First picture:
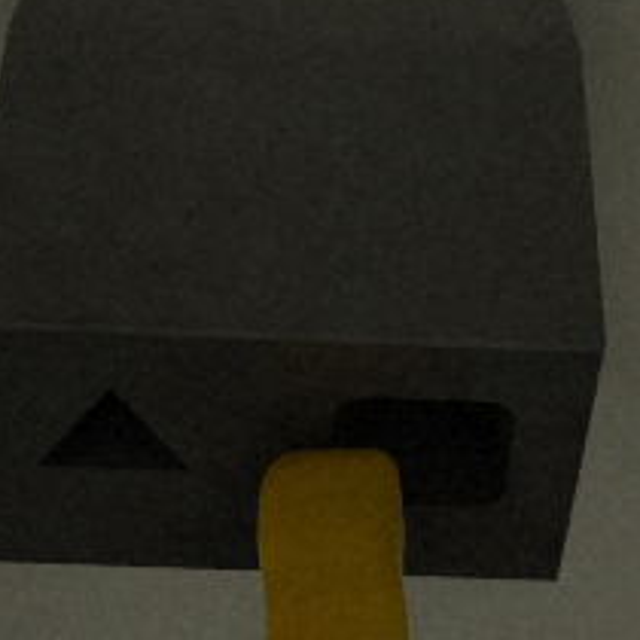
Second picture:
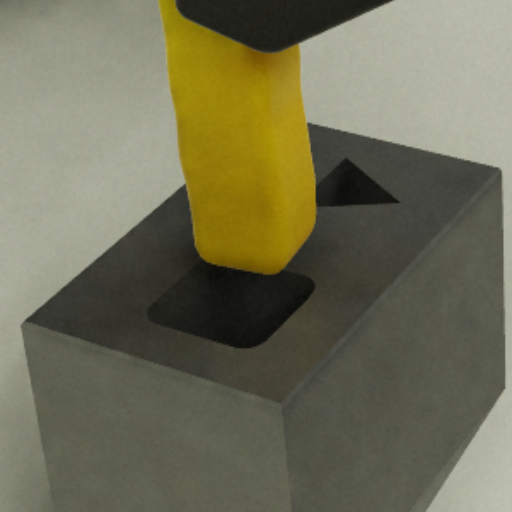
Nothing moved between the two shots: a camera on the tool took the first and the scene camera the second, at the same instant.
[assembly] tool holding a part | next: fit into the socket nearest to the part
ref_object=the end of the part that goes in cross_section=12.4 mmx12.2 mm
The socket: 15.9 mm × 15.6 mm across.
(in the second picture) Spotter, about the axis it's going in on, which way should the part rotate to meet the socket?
Clockwise
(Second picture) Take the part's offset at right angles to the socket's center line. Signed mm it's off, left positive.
-3.6 mm
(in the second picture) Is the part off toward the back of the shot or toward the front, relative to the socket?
Toward the back
